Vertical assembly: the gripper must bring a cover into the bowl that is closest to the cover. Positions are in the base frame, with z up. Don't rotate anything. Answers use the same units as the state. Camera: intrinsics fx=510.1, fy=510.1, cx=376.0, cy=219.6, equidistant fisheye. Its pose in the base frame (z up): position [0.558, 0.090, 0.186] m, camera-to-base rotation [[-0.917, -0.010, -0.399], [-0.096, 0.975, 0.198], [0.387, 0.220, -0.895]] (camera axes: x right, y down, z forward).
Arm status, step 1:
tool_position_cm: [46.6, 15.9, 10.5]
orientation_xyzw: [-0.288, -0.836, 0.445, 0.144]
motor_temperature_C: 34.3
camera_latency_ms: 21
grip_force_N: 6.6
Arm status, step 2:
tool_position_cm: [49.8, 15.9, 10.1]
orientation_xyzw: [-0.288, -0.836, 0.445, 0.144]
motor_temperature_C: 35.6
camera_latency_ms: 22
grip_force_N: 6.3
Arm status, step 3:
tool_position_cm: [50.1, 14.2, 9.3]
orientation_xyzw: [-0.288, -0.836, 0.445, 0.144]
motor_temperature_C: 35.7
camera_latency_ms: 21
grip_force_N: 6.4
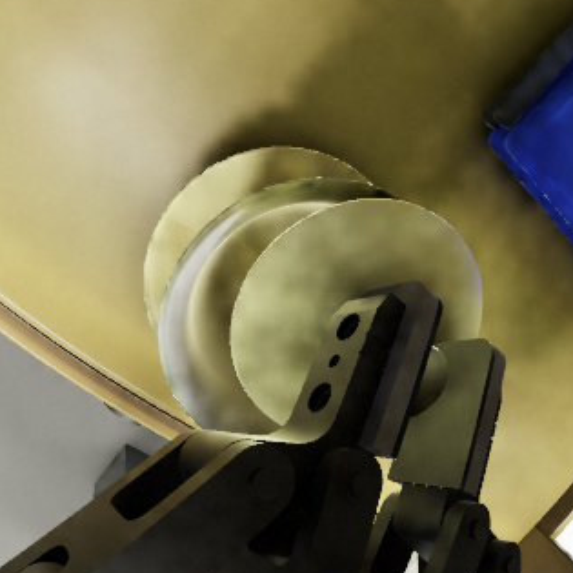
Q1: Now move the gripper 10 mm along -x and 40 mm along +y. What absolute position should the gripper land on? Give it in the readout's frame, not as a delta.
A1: [49.1, 18.2, 9.3]
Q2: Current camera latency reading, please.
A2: 21 ms
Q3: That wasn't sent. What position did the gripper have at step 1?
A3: [46.6, 15.9, 10.5]
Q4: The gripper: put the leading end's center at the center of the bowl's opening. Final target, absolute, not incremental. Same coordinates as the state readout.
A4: [51.3, 14.6, 8.6]
